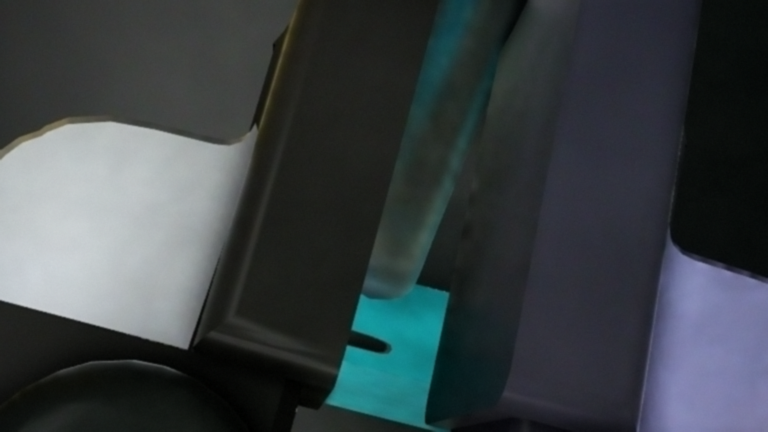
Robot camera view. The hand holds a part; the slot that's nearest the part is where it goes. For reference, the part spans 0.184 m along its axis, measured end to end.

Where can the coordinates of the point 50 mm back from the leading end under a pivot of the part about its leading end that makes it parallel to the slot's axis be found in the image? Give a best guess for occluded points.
[400, 134]
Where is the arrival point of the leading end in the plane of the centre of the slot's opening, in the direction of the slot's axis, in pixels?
[353, 327]
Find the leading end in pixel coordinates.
[361, 292]
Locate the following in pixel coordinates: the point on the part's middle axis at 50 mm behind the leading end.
[404, 166]
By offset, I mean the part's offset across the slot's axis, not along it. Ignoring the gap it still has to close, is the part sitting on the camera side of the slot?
No
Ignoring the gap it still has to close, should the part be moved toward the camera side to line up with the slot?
Yes
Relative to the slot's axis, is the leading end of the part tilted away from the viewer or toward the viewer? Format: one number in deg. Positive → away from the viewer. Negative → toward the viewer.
+5
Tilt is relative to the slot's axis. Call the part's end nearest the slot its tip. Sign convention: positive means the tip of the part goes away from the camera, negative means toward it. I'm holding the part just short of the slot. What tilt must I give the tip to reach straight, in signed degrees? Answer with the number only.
-5
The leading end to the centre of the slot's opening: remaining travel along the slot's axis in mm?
18.3 mm
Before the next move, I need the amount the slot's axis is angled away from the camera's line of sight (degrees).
19 degrees
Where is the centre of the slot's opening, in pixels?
[346, 336]
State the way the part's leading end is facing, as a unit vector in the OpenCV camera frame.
[-0.12, 0.38, 0.92]
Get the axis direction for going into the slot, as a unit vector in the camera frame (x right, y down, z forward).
[-0.12, 0.45, 0.88]
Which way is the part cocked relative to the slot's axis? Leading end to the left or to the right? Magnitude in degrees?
left, 1 degree
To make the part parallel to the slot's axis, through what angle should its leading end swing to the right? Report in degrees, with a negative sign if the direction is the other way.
+1
